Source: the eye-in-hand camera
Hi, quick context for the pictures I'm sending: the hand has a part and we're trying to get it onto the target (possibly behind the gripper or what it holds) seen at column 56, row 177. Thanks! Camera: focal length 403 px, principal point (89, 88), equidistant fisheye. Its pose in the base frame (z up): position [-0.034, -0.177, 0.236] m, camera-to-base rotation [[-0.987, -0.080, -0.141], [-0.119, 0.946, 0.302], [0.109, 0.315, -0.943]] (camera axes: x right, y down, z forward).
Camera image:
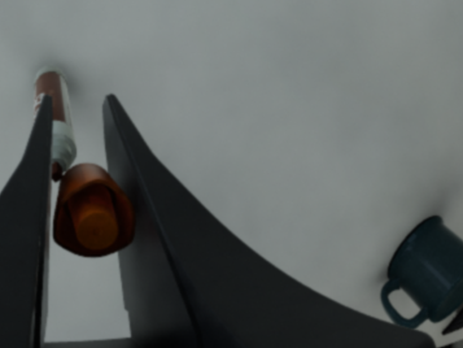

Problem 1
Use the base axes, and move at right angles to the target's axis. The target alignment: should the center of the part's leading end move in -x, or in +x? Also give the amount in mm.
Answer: +x, 6.5 mm
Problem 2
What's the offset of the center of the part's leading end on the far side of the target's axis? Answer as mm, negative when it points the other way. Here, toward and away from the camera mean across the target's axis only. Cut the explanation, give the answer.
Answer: -9.6
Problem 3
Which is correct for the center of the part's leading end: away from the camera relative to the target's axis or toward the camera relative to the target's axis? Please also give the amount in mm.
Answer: toward, 9.6 mm
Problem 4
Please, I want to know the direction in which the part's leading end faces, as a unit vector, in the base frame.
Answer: [-0.04, 0.23, -0.97]
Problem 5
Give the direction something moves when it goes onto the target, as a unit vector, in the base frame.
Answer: [0.00, 0.00, -1.00]
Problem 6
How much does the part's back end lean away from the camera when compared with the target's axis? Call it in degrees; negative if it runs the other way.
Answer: -14
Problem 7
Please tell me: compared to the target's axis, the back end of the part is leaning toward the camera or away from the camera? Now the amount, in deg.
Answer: toward, 14 degrees
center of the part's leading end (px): (86, 188)
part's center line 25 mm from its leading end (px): (95, 224)
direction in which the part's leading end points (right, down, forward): [-0.09, -0.08, 0.99]
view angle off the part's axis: 20 degrees
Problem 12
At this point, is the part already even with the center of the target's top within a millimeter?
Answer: no
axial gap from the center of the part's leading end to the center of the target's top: 24.1 mm
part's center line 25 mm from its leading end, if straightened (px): (97, 246)
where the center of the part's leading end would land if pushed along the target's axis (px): (78, 149)
